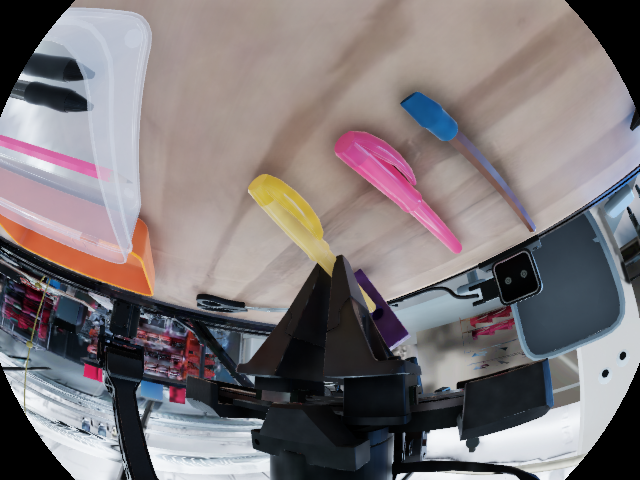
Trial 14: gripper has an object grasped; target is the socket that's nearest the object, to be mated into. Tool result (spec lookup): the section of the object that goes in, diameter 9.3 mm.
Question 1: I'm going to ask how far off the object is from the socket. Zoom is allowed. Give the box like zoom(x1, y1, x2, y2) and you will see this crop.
zoom(320, 260, 420, 360)
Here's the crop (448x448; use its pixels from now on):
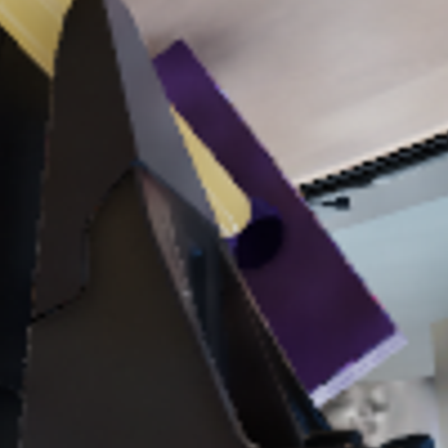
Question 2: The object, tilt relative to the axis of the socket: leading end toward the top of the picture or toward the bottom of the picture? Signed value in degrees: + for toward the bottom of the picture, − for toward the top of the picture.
10
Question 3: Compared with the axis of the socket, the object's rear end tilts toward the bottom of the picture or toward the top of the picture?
up
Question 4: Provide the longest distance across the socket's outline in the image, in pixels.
76 px
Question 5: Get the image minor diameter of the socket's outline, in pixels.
71 px
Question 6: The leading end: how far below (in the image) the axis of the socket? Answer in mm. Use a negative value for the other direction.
-2
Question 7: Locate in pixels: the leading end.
(228, 216)
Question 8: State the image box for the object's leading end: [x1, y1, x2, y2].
[205, 193, 252, 239]
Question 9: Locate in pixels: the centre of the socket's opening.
(247, 233)
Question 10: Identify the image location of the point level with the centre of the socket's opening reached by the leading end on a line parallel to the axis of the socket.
(237, 222)
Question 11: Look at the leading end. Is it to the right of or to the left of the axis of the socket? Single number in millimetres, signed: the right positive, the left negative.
-2
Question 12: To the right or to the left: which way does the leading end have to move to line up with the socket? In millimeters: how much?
right, 2 mm
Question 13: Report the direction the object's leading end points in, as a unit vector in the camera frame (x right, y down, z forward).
[0.50, 0.58, 0.64]
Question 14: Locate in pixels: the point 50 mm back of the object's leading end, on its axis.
(112, 89)
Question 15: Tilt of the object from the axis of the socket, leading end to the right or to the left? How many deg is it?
right, 5°
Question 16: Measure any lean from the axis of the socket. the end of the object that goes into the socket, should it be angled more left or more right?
left
